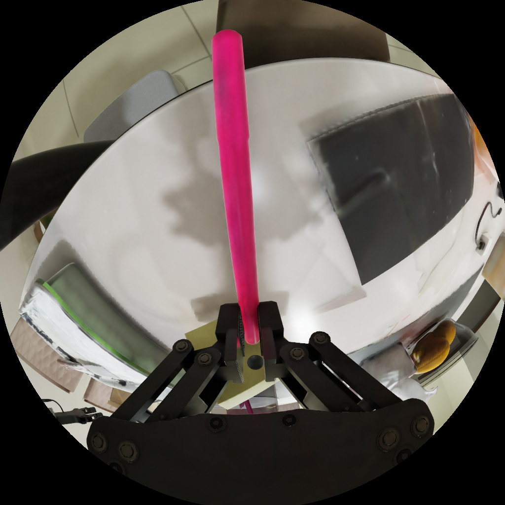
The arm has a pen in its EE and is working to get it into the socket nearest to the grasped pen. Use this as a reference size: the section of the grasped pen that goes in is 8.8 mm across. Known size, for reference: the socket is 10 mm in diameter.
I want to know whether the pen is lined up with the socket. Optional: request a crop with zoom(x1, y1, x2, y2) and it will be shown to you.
zoom(230, 300, 330, 400)
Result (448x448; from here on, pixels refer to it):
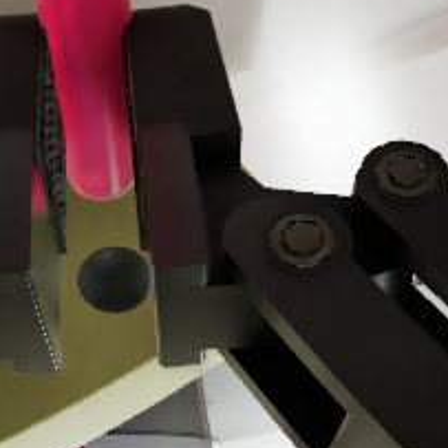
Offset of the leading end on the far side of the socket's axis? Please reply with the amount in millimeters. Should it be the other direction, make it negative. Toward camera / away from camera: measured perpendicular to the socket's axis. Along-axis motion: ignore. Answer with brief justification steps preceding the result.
Leading end at (103, 178), socket at (115, 279)
Gap along the axis ≈ 25.3 mm
Pushed straight in, it lands at (113, 255)
Its miss has a component of 23.7 px to the far side
Scale that way ≈ 6.08 px/mm
Offset = 23.7 / 6.08 = 3.9 mm
So: 3.9
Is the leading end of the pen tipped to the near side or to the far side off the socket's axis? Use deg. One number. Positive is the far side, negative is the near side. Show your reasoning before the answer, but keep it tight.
Leading end at (103, 178)
20 mm back along its center line: (91, 73)
If it were straight, that would be at (92, 87)
The difference has a component of 14.5 px to the far side
At about 7.84 px/mm, that's 14.5 / 7.84 = 1.8 mm
Its tail end leans asin(1.8 / 20) = 5° that way, so its leading end points to the near side
So: -5
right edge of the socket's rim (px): (150, 274)
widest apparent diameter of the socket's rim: 70 px
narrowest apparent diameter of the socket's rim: 61 px
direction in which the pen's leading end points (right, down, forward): [0.06, 0.88, 0.48]
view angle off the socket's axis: 21°
